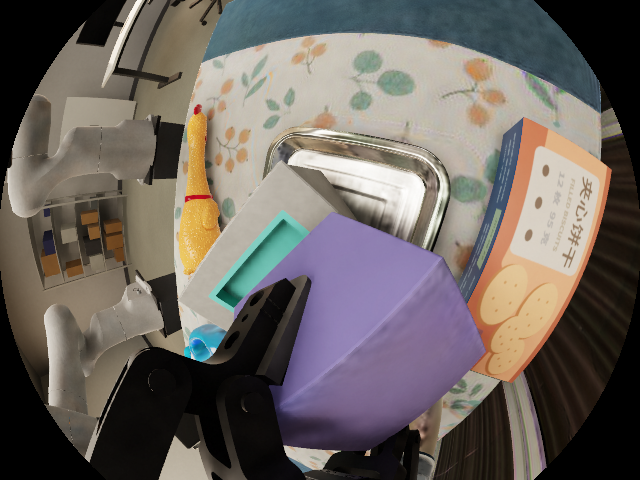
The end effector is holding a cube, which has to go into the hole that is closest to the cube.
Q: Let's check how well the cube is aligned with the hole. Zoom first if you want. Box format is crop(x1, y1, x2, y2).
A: crop(100, 100, 480, 480)
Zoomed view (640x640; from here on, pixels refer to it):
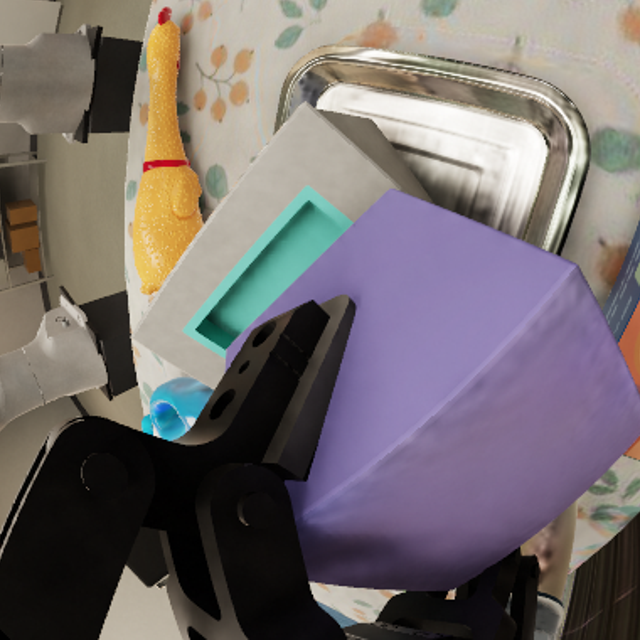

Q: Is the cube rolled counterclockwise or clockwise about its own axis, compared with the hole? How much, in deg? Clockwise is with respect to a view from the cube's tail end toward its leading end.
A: 4° clockwise

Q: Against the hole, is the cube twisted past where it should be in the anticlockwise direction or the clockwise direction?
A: clockwise

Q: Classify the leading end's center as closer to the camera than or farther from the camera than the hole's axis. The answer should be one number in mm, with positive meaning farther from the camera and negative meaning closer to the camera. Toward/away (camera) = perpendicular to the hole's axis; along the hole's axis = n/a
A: -4.5

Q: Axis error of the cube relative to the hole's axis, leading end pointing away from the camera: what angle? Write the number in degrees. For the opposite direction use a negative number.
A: +1

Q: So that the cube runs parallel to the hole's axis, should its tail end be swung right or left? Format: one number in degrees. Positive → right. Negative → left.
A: -4

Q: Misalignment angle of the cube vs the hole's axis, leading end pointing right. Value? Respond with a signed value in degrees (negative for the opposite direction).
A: -4

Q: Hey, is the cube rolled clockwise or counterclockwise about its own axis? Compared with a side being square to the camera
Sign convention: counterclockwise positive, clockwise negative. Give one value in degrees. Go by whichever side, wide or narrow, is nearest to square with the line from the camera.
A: +15

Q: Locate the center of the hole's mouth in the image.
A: (317, 319)

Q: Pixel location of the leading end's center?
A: (382, 335)

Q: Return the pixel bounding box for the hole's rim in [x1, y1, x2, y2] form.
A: [194, 194, 435, 408]

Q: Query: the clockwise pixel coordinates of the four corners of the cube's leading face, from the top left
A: (384, 179), (506, 315), (380, 441), (225, 349)

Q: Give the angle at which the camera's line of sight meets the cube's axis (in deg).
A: 36

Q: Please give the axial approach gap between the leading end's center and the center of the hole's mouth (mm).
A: 31.2

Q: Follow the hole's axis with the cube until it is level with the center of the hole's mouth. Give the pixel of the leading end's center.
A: (361, 293)

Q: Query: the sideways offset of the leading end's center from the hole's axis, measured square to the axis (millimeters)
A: 20.4
